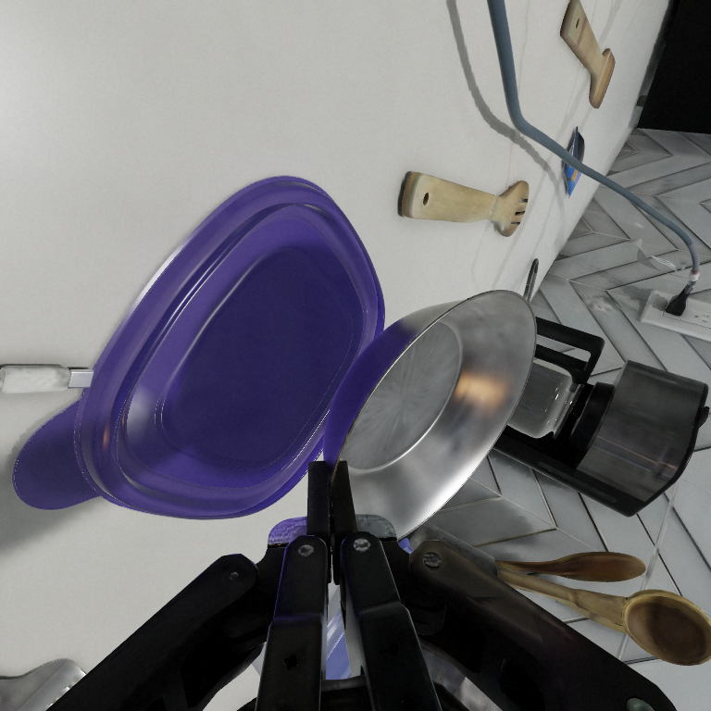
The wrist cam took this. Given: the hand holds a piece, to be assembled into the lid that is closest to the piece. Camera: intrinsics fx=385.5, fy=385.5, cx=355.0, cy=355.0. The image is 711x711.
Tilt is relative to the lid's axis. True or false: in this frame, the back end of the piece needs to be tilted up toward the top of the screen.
True
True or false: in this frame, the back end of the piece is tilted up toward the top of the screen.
False
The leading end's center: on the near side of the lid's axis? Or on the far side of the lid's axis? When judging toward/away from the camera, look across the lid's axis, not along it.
far side
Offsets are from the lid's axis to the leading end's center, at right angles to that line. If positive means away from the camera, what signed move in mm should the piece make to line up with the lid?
-12.6 mm
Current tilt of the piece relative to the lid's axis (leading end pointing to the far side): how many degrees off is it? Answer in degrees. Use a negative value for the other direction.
10.1
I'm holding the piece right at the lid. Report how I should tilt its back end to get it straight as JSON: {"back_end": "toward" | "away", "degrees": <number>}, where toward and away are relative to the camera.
{"back_end": "away", "degrees": 10.1}
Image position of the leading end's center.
(401, 397)
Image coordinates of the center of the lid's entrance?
(291, 377)
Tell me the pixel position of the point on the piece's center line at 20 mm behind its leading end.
(432, 419)
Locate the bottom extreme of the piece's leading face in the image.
(345, 477)
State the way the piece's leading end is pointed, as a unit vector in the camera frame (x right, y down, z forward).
[-0.63, -0.45, 0.63]
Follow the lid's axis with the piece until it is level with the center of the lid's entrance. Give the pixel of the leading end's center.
(319, 355)
